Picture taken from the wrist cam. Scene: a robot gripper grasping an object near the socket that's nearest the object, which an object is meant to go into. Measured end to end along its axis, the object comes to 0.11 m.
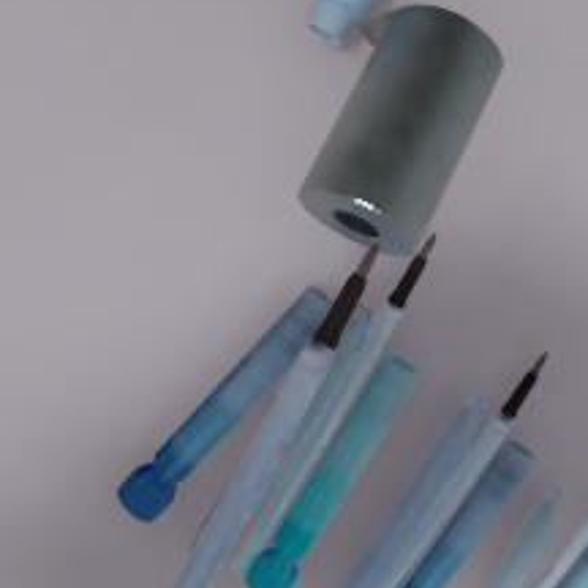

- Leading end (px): (377, 243)
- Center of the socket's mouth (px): (356, 223)
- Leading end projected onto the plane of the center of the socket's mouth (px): (381, 235)
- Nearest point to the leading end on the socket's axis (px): (351, 231)
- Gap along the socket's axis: 0.2 cm
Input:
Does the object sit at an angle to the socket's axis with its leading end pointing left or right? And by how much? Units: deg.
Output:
Right, 1 degree
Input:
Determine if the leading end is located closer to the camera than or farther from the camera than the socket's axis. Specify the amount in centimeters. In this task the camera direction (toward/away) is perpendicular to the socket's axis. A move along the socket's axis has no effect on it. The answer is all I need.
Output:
Closer, 0.1 cm
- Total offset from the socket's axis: 0.5 cm
